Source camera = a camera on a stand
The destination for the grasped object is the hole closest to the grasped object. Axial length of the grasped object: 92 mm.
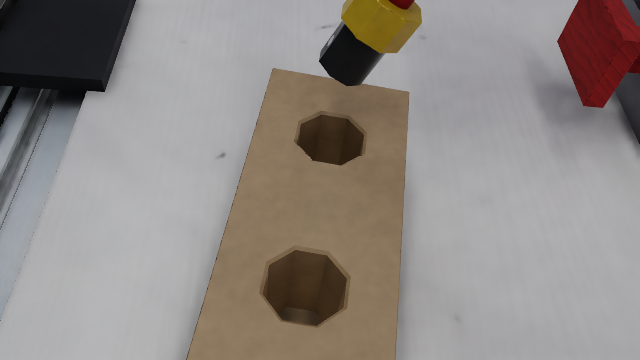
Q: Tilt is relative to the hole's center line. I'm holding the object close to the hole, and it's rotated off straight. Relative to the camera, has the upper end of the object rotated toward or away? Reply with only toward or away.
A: away
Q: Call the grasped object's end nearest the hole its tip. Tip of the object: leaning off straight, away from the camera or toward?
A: Toward
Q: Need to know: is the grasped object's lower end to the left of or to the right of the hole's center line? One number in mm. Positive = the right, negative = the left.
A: -1
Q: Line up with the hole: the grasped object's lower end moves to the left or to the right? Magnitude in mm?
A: right, 1 mm
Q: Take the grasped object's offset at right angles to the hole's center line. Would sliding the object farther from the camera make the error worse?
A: Yes
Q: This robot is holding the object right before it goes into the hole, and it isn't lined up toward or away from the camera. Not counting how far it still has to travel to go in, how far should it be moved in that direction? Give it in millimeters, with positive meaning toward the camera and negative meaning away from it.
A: +3 mm
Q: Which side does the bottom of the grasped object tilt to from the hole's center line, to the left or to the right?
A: left
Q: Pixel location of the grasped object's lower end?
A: (339, 68)
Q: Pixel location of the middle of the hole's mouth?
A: (331, 137)
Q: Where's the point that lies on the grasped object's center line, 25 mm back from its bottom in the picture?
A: (384, 10)
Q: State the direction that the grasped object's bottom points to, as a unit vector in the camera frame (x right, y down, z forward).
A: [-0.52, 0.60, 0.61]
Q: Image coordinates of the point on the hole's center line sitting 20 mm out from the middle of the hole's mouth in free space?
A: (338, 96)
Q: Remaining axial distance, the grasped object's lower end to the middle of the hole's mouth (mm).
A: 29 mm
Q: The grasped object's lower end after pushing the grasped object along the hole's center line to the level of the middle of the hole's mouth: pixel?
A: (329, 130)
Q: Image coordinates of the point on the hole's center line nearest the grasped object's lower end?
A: (342, 75)
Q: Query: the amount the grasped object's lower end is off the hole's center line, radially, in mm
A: 4 mm
